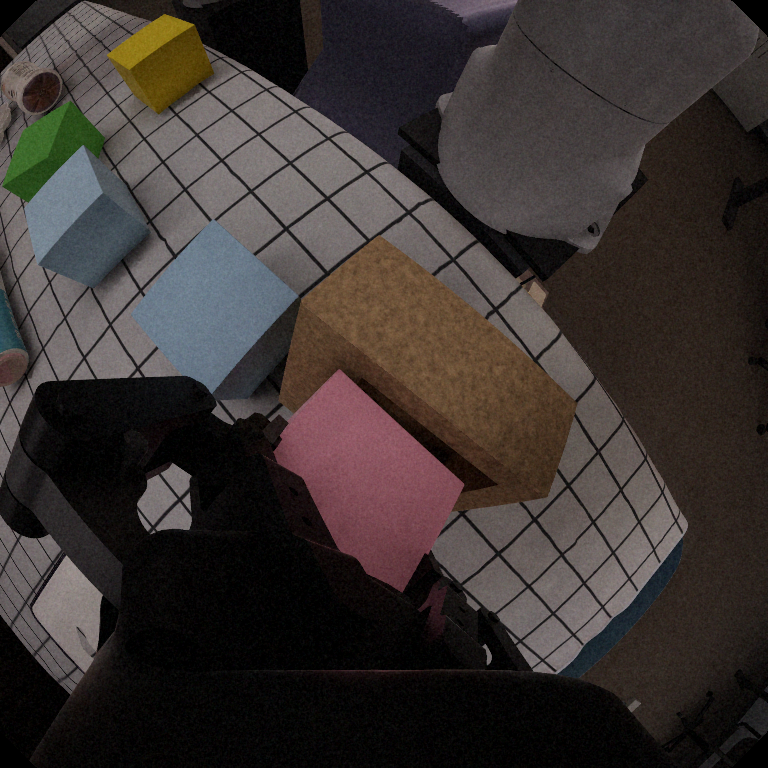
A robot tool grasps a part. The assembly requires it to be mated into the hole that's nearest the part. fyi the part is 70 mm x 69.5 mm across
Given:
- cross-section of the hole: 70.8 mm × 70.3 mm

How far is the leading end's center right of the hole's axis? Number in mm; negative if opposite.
-13.3
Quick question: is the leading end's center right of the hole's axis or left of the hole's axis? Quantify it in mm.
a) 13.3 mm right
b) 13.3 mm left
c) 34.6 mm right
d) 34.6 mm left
b
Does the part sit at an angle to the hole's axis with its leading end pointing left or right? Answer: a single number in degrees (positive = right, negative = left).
0
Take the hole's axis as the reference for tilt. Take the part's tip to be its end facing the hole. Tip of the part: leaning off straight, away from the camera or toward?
Away
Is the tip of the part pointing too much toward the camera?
No
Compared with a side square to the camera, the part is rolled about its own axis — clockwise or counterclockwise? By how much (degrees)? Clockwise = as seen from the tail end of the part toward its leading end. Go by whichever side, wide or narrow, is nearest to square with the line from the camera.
15° clockwise
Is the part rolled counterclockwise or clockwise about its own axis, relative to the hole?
Clockwise
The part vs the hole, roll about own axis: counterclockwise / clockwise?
Clockwise
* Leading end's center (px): (367, 446)
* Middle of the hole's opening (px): (398, 451)
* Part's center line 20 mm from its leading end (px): (343, 479)
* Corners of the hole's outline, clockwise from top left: (359, 375), (498, 484), (423, 500), (324, 425)
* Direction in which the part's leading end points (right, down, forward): [0.50, -0.65, 0.57]
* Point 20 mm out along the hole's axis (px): (375, 486)
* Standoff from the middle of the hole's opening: 5.8 mm
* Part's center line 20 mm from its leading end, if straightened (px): (342, 480)
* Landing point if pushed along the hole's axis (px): (373, 437)
